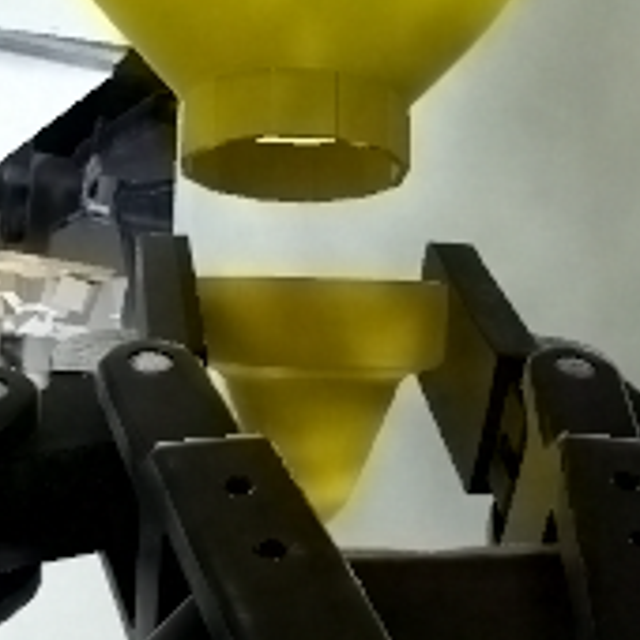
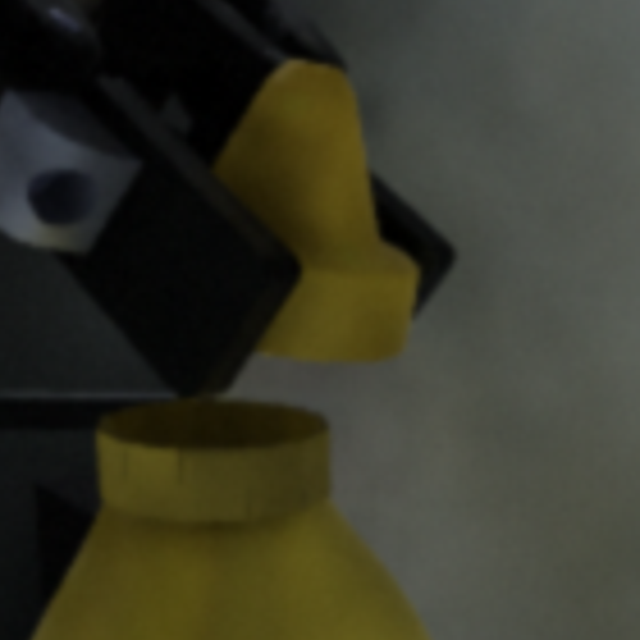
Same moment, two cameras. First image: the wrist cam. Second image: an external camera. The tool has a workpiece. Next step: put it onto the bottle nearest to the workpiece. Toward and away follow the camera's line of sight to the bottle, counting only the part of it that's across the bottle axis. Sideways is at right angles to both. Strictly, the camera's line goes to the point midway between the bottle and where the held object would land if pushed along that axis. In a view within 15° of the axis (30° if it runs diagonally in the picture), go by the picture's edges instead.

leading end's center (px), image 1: [314, 280]
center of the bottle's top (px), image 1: [293, 172]
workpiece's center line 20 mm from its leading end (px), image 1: [310, 418]
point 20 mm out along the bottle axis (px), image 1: [291, 311]
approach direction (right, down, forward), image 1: [0.05, -0.98, 0.18]
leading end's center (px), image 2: [268, 321]
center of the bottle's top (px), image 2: [212, 422]
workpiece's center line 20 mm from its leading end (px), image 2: [293, 176]
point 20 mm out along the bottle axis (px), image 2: [209, 276]
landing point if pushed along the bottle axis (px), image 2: [270, 422]
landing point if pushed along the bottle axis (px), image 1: [315, 187]
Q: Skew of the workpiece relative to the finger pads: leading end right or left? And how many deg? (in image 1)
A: 0 degrees
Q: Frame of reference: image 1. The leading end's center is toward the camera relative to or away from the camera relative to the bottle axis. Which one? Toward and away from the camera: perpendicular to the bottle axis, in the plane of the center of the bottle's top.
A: away
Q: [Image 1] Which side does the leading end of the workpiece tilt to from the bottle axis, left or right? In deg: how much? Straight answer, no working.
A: 0 degrees
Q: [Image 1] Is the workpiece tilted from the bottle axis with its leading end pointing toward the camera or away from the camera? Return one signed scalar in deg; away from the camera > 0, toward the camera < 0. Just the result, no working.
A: -11
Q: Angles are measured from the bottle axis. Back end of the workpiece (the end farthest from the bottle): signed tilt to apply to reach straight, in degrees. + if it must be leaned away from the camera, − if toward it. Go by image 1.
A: -11°
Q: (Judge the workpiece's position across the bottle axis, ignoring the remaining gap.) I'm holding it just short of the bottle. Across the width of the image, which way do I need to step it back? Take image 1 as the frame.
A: To the left.
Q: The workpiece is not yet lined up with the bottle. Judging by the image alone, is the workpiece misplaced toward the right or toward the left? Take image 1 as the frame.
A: Toward the right
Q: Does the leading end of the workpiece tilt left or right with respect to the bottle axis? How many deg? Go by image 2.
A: left, 10 degrees
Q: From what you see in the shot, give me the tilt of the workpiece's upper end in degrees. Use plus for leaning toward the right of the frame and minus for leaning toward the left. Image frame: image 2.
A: 10°
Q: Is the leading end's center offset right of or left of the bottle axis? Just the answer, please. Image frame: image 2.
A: right
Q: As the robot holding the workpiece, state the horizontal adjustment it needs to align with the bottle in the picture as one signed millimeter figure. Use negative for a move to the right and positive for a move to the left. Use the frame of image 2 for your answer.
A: +8 mm
